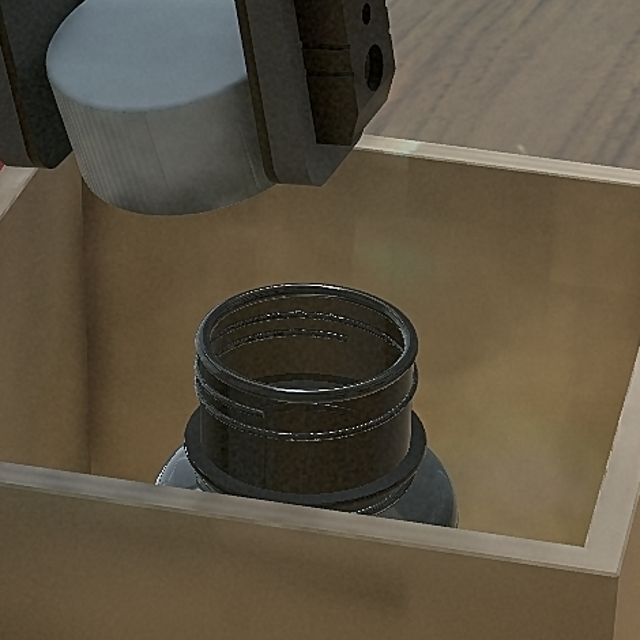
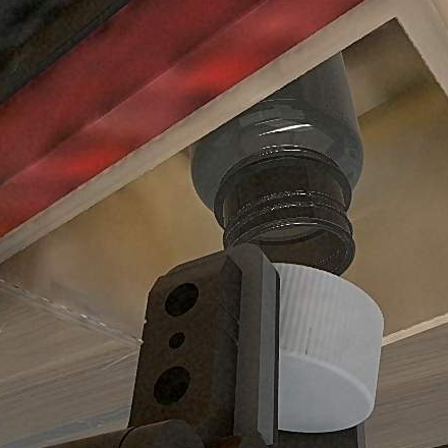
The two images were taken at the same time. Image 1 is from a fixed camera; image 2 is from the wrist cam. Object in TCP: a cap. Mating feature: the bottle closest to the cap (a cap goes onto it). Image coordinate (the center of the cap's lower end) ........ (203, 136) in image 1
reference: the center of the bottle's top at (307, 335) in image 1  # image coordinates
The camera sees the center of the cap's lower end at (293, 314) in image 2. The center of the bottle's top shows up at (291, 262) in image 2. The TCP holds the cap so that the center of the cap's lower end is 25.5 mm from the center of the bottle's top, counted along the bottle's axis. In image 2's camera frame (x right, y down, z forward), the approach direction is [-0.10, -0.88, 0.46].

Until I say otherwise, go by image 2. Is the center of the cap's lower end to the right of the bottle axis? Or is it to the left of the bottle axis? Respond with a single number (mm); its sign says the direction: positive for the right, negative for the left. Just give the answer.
-1.0
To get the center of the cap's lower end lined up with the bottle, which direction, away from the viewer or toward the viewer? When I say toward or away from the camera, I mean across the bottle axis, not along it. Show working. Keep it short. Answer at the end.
Image 2: leading end at (293, 314), bottle at (291, 262)
Image 1: leading end at (203, 136), bottle at (307, 335)
Let g be the gap along the axis, d the offset away from image 2's camera, and s the offset to the right in image 2
s ≈ -1.0 mm
In image 2 it looks 10.7 mm out along the axis: 0.84 g + 0.54 d = 10.7
In image 1 it looks 28.4 mm out along the axis: 0.86 g - 0.35 d + 0.38 s = 28.4
Solving: g = 25.4 mm, d = -19.7 mm
Final answer: away
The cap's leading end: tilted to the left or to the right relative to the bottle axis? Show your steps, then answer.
Leading end at (293, 314)
10 mm back along its center line: (285, 357)
If it were straight, that would be at (300, 358)
The difference has a component of 14.0 px to the left
At about 5.04 px/mm, that's 14.0 / 5.04 = 2.8 mm
Its tail end leans asin(2.8 / 10) = 16° that way, so its leading end points to the right
Final answer: right
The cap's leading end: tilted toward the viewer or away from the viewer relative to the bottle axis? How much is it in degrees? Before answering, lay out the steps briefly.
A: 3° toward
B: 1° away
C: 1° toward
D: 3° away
Leading end at (293, 314)
10 mm back along its center line: (285, 357)
If it were straight, that would be at (300, 358)
The difference has a component of 1.3 px toward the viewer
At about 2.1 px/mm, that's 1.3 / 2.1 = 0.6 mm
Its tail end leans asin(0.6 / 10) = 3° that way, so its leading end points away from the viewer
Final answer: D
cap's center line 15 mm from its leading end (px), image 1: (177, 51)
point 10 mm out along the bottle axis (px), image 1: (308, 275)
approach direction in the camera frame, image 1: [-0.06, 0.84, 0.54]
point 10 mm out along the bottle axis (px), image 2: (296, 297)
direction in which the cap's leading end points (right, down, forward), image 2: [0.18, -0.86, 0.48]
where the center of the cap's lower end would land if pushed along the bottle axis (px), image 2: (279, 215)
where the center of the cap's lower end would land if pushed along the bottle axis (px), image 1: (204, 289)
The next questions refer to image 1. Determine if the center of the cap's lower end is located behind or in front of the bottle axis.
behind
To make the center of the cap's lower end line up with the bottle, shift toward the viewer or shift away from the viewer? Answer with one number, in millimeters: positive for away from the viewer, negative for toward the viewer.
-13.1
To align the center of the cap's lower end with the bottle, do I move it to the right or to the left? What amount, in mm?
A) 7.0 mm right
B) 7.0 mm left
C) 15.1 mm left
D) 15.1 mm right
D
